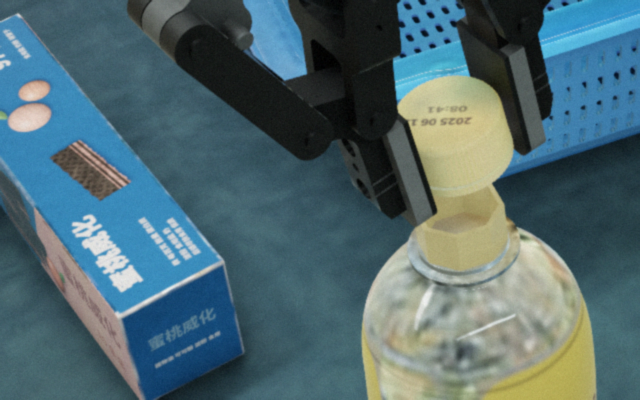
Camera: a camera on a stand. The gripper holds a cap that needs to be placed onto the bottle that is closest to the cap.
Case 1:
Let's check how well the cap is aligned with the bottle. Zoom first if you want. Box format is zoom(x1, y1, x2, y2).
zoom(360, 50, 570, 260)
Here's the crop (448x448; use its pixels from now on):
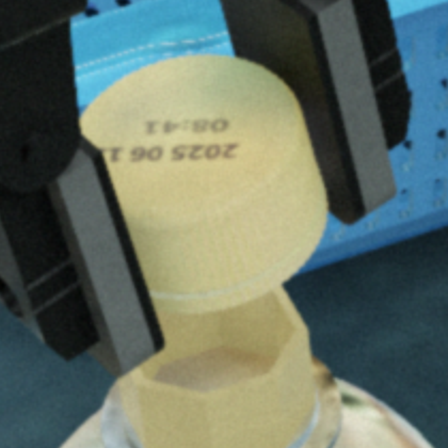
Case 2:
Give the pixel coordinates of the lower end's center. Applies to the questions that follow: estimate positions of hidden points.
[208, 225]
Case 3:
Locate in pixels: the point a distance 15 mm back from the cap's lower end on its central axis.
[184, 142]
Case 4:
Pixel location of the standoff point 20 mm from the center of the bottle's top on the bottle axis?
[193, 218]
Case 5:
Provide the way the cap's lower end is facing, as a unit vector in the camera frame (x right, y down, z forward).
[0.25, 0.67, 0.70]
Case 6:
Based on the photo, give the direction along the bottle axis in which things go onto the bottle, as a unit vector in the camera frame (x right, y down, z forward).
[0.15, 0.73, 0.66]
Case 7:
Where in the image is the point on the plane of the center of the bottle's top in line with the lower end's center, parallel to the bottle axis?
[224, 342]
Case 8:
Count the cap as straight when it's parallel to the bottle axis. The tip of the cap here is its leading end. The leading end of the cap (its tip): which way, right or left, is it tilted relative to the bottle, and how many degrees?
Right, 6°
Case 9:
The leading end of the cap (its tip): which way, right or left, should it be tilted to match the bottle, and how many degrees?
Left, 6°
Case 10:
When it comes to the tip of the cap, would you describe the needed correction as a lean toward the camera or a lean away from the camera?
Toward
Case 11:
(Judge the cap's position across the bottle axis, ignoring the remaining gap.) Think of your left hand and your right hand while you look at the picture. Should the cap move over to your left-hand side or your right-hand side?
It should move over to the left-hand side.
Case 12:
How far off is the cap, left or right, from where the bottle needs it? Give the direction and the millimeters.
2 mm right
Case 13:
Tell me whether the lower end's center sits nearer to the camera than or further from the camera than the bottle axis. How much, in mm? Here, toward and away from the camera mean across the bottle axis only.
Nearer, 2 mm
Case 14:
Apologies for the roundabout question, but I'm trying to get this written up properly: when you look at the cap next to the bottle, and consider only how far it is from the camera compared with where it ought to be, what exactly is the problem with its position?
It's too close to the camera
